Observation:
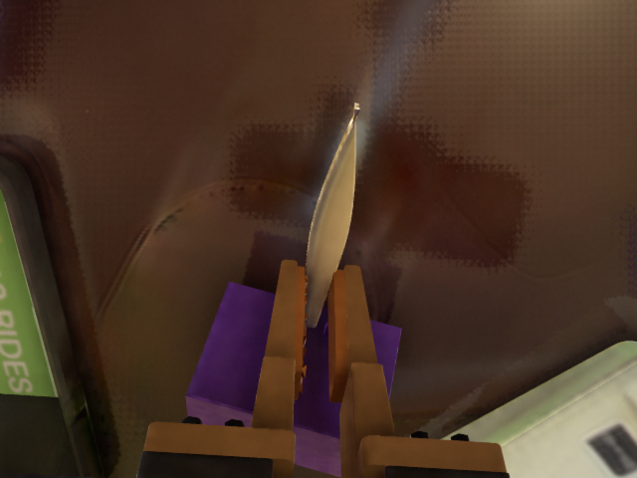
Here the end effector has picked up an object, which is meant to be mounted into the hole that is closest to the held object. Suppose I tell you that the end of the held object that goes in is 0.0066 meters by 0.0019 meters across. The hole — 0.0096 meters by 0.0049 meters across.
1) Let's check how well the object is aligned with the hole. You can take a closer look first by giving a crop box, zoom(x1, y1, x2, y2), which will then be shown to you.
zoom(230, 230, 390, 390)
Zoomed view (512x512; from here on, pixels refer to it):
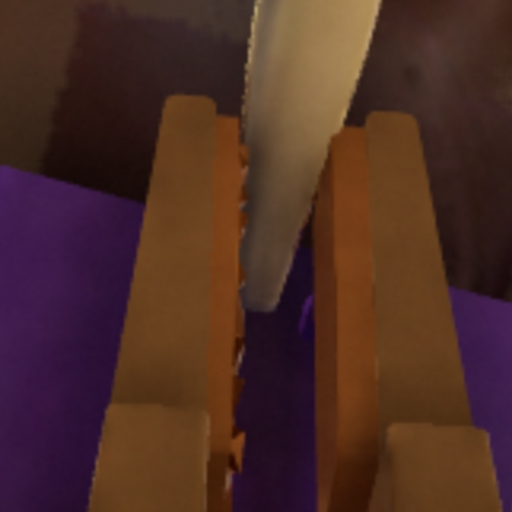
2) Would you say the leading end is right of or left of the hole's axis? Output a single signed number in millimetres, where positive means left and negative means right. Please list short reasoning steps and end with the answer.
Leading end at (250, 303), hole at (352, 328)
Gap along the axis ≈ 3.1 mm
Pushed straight in, it lands at (246, 319)
Its miss has a component of 104.0 px left
Scale that way ≈ 10.96 px/mm
Offset = 104.0 / 10.96 = 9.5 mm
Answer: 9.5
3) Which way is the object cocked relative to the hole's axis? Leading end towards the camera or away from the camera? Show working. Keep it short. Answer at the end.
If it were straight, the object would be seen about 29° from end-on
It's seen about 47° from end-on
Its tail end leans 47 - 29 = 18° away from the camera, so its leading end points towards the camera
Answer: towards
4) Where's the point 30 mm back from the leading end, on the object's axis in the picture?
(309, 39)
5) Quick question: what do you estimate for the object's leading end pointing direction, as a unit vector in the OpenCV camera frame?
[-0.17, 0.80, 0.58]
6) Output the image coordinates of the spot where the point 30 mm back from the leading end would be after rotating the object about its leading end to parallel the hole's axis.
(294, 124)
